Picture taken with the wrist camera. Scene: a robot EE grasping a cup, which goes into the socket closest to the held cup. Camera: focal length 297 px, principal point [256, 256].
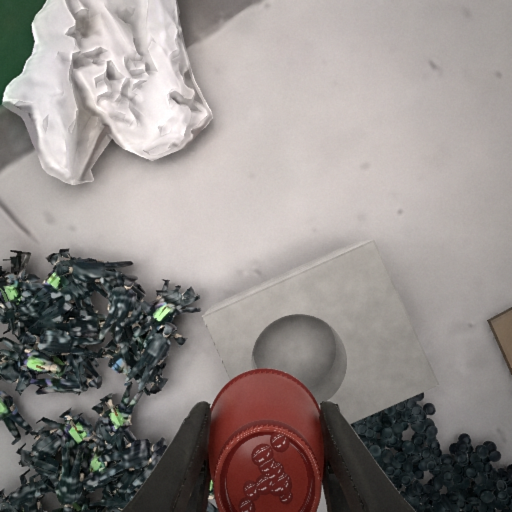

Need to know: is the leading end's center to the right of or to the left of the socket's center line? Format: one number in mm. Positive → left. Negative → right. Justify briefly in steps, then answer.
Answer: Leading end at [265, 429], socket at [299, 361]
Gap along the axis ≈ 34.3 mm
Pushed straight in, it lands at [263, 384]
Its miss has a component of 38.7 px left
Scale that way ≈ 2.24 px/mm
Offset = 38.7 / 2.24 = 17.3 mm
So: 17.3
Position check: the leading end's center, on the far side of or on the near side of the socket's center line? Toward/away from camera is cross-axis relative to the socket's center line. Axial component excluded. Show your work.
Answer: Leading end at [265, 429], socket at [299, 361]
Gap along the axis ≈ 34.3 mm
Pushed straight in, it lands at [263, 384]
Its miss has a component of 16.2 px to the far side
Scale that way ≈ 2.24 px/mm
Offset = 16.2 / 2.24 = 7.2 mm
So: Far side
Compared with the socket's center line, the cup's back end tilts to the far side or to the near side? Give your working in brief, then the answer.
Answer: Leading end at [265, 429]
30 mm back along its center line: [267, 479]
If it were straight, that would be at [267, 505]
The difference has a component of 23.2 px to the near side
At about 4.32 px/mm, that's 23.2 / 4.32 = 5.4 mm
Its back end leans asin(5.4 / 30) = 10° that way, so its leading end points to the far side
So: Near side
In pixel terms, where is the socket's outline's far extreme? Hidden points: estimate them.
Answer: [307, 408]
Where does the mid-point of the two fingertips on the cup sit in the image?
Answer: [265, 415]
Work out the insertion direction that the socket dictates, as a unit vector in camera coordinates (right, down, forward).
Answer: [0.01, 0.00, 1.00]
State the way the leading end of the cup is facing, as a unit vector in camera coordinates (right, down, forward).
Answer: [0.01, 0.18, 0.98]
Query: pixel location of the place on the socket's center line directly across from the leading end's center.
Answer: [312, 398]
